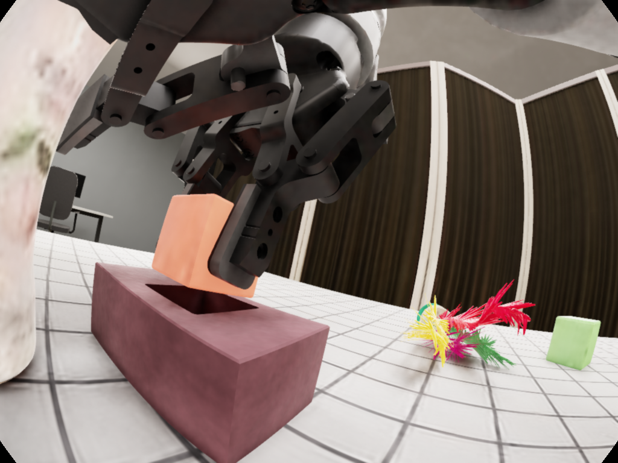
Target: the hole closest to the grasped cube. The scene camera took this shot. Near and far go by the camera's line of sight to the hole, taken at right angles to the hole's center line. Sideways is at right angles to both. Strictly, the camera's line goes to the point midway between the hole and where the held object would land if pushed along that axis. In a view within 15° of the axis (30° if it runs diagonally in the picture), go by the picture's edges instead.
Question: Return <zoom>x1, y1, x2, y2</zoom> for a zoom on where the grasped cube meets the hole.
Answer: <zoom>70, 170, 290, 390</zoom>
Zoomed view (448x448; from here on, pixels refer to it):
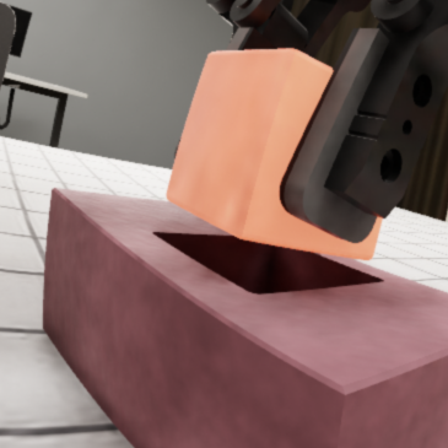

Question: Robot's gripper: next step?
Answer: Tilt the grasped cube's top 4.2 degrees left and 4.8 degrees to the near side, pivoting on its lower end. Turn it 6.8 degrees counterclockwise, as seen from its top. Move the grasped cube 1.5 mm right. Then slide it straight in.

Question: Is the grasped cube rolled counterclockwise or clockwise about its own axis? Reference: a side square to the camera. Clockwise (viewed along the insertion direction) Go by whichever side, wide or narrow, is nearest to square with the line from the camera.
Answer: counterclockwise

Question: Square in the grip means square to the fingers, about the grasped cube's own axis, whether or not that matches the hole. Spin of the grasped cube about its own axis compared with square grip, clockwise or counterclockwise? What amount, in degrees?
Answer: 6.3 degrees clockwise

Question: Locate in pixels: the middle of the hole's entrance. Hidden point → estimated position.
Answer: [266, 259]

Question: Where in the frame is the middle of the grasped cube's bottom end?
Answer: [264, 232]

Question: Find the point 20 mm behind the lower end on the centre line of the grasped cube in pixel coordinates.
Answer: [288, 143]

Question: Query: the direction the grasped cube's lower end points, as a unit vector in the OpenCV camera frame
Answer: [-0.23, 0.95, -0.20]

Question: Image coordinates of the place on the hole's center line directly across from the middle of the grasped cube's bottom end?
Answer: [271, 232]

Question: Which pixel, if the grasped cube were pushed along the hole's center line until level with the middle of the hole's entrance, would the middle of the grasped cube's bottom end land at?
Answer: [260, 259]
